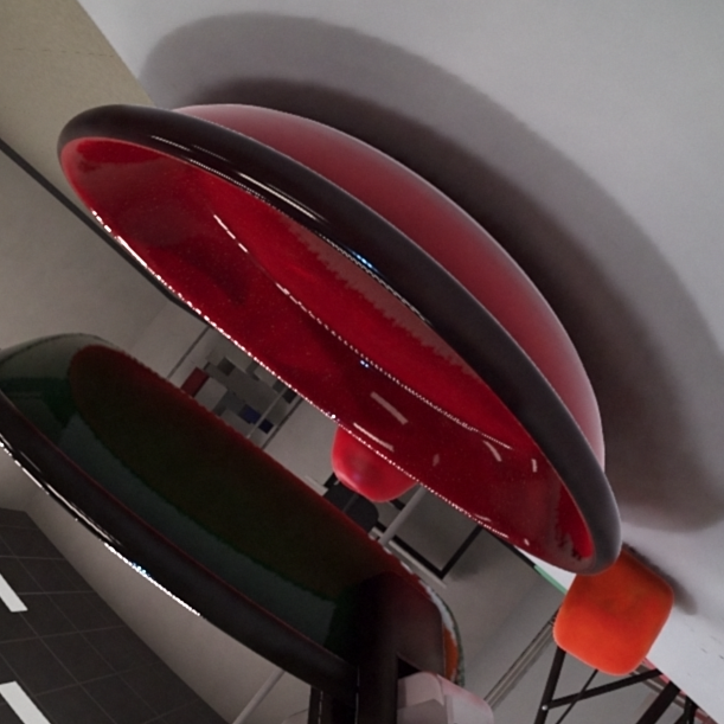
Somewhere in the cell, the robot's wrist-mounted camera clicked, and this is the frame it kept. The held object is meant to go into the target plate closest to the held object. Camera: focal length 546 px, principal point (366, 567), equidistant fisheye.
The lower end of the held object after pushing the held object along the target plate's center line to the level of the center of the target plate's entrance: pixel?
(340, 384)
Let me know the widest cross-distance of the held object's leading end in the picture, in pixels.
449 px
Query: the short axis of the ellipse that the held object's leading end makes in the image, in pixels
17 px
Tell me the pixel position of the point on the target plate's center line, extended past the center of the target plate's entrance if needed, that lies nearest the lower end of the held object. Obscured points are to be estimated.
(250, 452)
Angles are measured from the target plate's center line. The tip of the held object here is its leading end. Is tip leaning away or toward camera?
away
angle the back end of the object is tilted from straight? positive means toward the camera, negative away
+5°
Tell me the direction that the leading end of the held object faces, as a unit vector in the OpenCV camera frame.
[0.61, -0.79, -0.01]
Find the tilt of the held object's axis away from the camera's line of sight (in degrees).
88 degrees
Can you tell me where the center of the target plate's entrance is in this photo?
(318, 368)
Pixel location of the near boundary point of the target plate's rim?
(370, 279)
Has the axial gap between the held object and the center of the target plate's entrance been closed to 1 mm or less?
No
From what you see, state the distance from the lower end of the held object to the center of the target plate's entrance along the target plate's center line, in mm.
40.4 mm
